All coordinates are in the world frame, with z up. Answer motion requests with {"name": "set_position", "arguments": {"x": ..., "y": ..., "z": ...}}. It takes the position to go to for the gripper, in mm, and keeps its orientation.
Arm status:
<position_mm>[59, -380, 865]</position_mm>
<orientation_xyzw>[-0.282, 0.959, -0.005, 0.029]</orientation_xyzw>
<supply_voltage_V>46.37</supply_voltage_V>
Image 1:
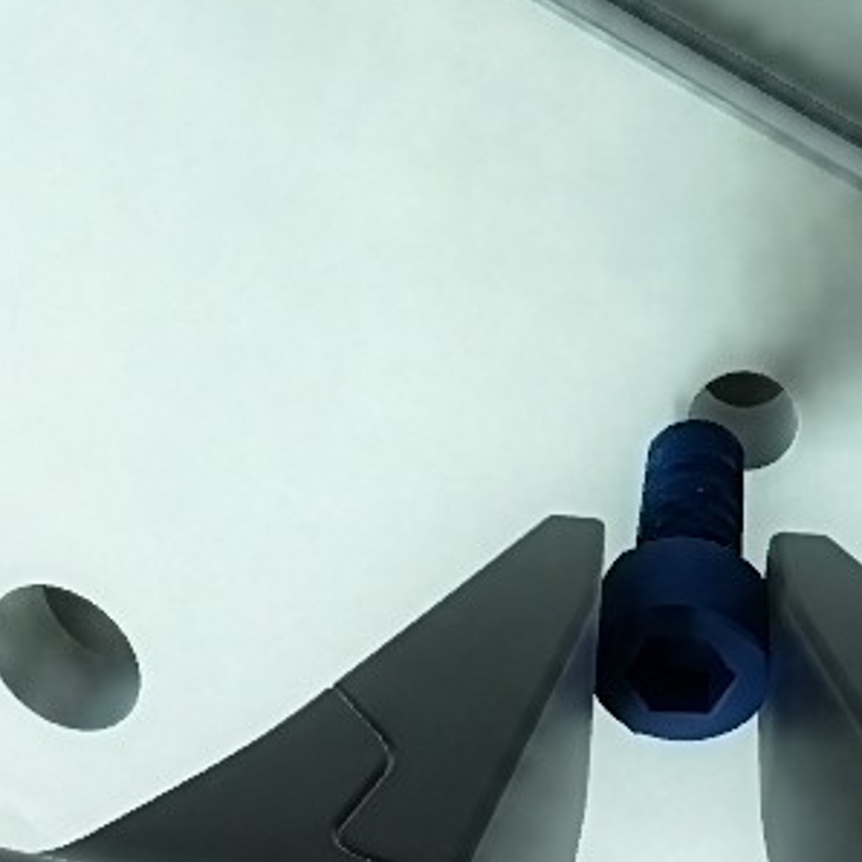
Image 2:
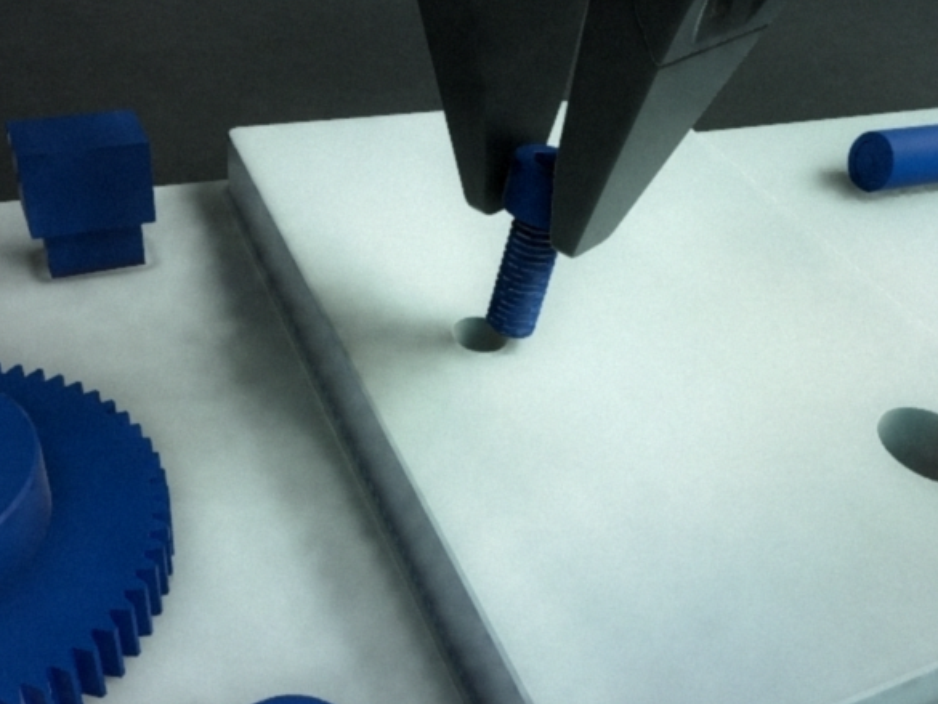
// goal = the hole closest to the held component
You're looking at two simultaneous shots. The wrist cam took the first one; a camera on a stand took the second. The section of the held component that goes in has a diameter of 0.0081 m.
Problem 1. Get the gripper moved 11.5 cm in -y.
{"name": "set_position", "arguments": {"x": 59, "y": -495, "z": 865}}
